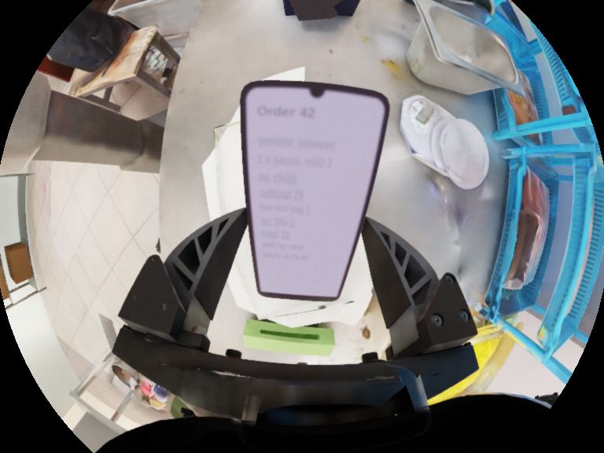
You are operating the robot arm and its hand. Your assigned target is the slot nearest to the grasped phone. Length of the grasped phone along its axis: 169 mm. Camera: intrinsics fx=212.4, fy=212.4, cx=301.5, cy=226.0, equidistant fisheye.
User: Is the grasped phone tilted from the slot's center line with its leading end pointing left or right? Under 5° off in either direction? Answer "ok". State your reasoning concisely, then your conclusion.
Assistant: Leading end at [298, 298]
50 mm back along its center line: [301, 261]
If it were straight, that would be at [306, 255]
The difference has a component of 3.5 px left
At about 1.32 px/mm, that's 3.5 / 1.32 = 2.7 mm
Its tail end leans asin(2.7 / 50) = 3° that way, so its leading end points right
=> ok
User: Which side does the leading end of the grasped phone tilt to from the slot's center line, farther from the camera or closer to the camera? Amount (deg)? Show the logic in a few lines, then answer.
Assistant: If it were straight, the grasped phone would be seen about 42° from end-on
It's seen about 33° from end-on
Its tail end leans 42 - 33 = 9° closer to the camera, so its leading end points farther from the camera
=> 9° farther
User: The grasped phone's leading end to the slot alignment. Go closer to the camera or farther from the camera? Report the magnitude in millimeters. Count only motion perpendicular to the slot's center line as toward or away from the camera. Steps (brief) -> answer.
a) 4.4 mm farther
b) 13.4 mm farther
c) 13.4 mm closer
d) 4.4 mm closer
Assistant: Leading end at [298, 298], slot at [290, 334]
Gap along the axis ≈ 87.5 mm
Pushed straight in, it lands at [289, 343]
Its miss has a component of 9.0 px closer to the camera
Scale that way ≈ 0.67 px/mm
Offset = 9.0 / 0.67 = 13.4 mm
=> b
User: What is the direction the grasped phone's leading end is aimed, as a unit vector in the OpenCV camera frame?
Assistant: [-0.06, 0.79, 0.61]
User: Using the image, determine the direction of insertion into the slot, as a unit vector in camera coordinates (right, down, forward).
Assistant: [-0.13, 0.87, 0.48]
